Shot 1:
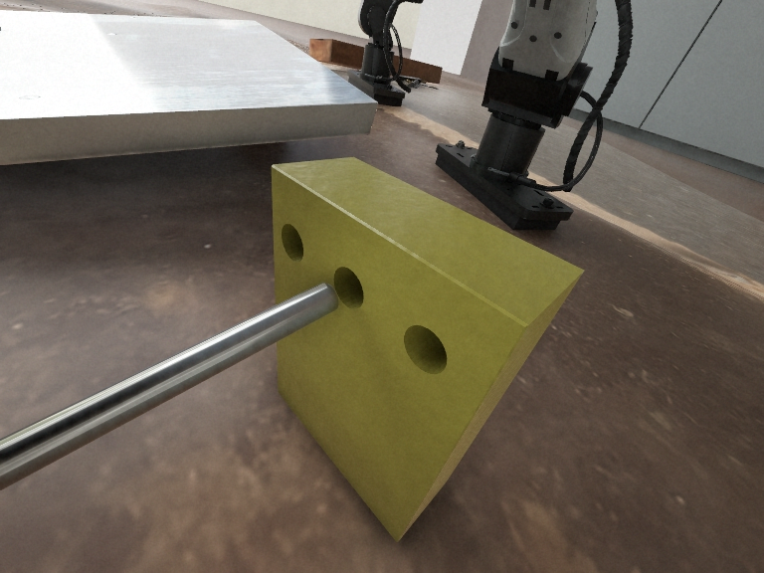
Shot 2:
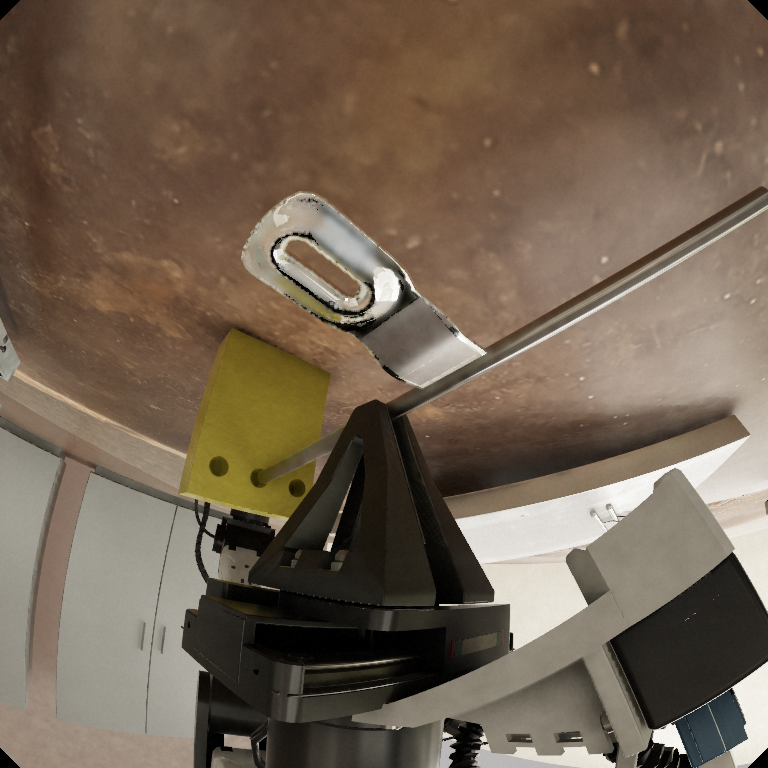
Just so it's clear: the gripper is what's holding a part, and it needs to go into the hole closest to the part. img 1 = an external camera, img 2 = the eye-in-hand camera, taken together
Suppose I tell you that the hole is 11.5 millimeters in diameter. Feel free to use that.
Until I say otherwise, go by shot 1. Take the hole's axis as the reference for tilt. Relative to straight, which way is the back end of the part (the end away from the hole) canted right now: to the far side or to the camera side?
Far side
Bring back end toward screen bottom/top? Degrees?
Toward screen top, 3.7°
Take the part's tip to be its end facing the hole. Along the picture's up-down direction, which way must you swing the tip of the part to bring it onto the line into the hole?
Downward
